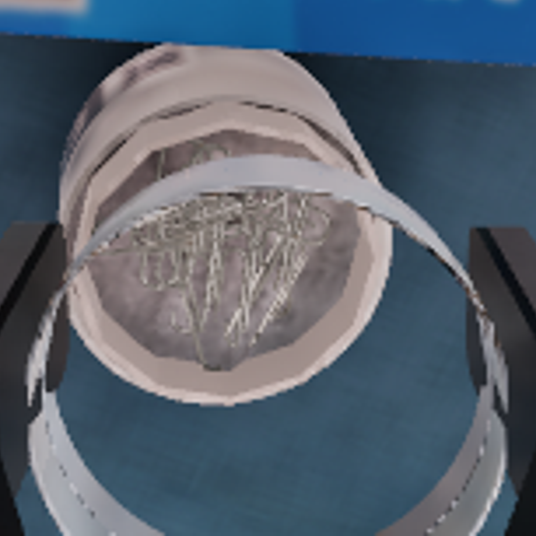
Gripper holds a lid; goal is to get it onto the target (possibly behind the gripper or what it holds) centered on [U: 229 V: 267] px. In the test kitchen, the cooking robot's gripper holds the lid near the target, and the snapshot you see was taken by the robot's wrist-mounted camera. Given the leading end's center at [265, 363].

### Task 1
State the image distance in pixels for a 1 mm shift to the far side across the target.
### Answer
5.6

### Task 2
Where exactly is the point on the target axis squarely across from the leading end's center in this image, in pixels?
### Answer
[258, 389]

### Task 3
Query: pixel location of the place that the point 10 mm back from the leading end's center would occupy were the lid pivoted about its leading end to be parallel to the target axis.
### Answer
[277, 410]

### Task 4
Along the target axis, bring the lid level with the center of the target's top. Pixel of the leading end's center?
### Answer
[235, 245]

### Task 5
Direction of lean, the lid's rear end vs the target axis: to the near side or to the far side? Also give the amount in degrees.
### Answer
7° to the near side

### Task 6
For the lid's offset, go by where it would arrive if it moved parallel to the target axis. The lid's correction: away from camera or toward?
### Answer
Away from the camera.

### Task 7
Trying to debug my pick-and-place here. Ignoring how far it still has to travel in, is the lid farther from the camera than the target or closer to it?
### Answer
Closer

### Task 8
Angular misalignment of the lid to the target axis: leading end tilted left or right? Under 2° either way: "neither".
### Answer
Right

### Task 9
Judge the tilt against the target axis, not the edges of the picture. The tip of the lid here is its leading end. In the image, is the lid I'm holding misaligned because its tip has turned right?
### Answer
Yes

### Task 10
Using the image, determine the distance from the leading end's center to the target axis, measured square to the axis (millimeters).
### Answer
3.9
